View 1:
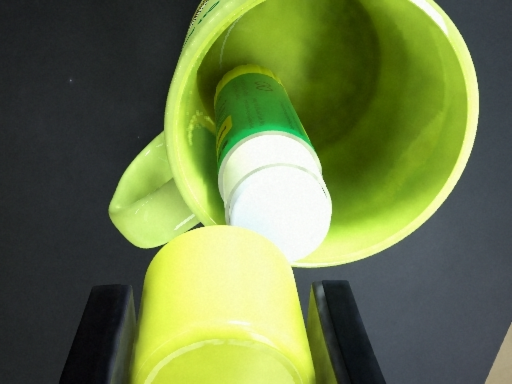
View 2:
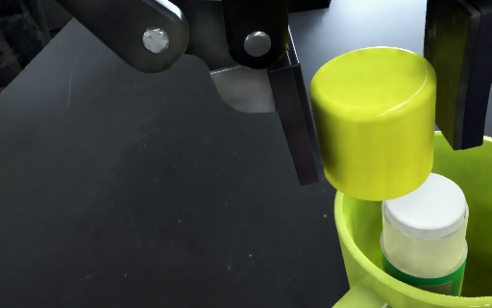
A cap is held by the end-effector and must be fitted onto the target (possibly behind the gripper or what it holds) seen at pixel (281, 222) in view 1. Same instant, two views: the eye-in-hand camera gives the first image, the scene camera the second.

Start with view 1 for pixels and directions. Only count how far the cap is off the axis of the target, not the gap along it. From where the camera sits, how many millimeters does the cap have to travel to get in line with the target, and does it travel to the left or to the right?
15.5 mm, to the right
